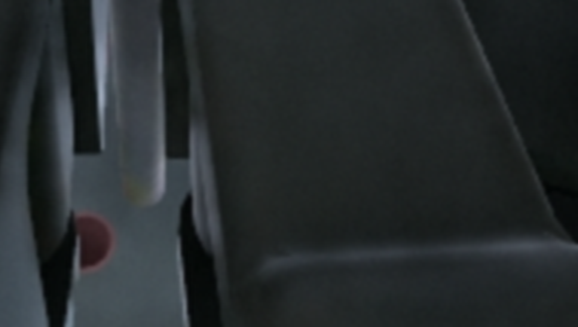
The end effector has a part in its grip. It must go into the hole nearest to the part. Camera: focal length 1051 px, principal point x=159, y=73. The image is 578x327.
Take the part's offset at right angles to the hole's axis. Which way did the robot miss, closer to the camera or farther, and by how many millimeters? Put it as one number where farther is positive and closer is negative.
+2 mm

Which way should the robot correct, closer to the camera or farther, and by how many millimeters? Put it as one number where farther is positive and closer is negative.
-2 mm

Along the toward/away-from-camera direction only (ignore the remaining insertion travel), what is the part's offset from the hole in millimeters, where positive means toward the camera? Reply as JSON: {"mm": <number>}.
{"mm": -2}

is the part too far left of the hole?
no
